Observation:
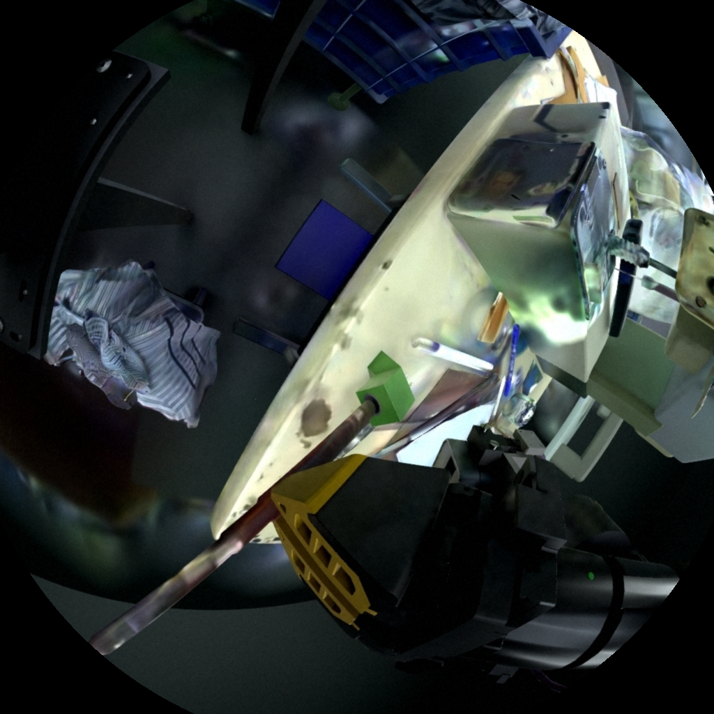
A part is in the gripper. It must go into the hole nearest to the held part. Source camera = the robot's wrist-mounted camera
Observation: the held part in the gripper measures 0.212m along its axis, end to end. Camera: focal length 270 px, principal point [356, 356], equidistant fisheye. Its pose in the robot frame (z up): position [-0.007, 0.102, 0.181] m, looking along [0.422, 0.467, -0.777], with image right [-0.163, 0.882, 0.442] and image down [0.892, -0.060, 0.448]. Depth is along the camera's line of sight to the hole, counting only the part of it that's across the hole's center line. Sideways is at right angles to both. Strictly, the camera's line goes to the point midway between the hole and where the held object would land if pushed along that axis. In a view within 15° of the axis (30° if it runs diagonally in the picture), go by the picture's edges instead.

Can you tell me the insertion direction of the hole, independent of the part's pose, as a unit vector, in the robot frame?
[-0.01, 0.82, -0.57]

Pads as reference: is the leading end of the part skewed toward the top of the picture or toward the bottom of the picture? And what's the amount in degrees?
0 degrees

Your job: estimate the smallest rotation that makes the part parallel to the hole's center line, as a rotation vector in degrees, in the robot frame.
[2, 3, 5]

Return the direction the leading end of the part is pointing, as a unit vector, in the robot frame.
[0.09, 0.80, -0.60]

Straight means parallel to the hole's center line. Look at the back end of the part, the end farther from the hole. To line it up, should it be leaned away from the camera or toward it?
Away

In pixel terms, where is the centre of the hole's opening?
[372, 404]

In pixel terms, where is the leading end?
[371, 406]

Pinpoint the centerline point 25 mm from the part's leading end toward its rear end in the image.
[357, 421]

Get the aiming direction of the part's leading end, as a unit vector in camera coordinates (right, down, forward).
[0.43, -0.24, 0.87]

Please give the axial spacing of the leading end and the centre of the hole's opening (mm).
2.2 mm

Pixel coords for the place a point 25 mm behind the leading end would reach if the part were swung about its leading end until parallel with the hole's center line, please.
[355, 423]

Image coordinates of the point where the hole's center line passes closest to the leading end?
[371, 406]

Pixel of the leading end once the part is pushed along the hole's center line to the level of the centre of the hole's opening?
[372, 404]
